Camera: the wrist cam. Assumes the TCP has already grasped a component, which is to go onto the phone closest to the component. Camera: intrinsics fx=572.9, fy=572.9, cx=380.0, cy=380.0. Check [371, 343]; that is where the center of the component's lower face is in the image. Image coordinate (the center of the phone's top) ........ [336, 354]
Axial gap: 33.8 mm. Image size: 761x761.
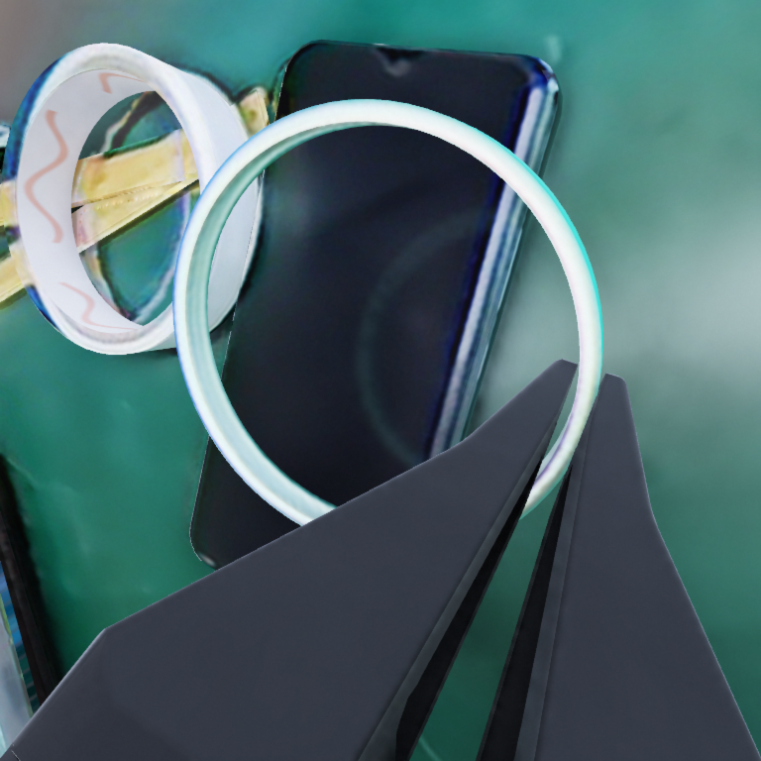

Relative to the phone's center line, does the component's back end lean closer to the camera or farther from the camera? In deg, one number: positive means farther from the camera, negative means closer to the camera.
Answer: -4

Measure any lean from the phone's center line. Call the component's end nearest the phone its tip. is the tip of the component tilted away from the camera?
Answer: yes

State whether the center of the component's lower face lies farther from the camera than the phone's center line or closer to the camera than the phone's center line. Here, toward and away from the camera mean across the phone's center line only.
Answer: Closer

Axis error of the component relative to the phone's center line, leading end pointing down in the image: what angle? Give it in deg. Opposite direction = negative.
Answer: -14

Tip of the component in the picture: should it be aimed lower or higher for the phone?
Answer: lower

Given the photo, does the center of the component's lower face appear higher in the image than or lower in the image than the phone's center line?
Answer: Higher

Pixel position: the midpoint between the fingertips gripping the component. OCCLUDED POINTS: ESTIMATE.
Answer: [582, 392]

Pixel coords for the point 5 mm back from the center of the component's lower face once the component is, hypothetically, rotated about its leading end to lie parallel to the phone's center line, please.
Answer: [358, 343]

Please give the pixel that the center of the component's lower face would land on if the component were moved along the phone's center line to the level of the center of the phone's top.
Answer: [436, 343]

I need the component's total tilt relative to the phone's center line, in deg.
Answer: 14
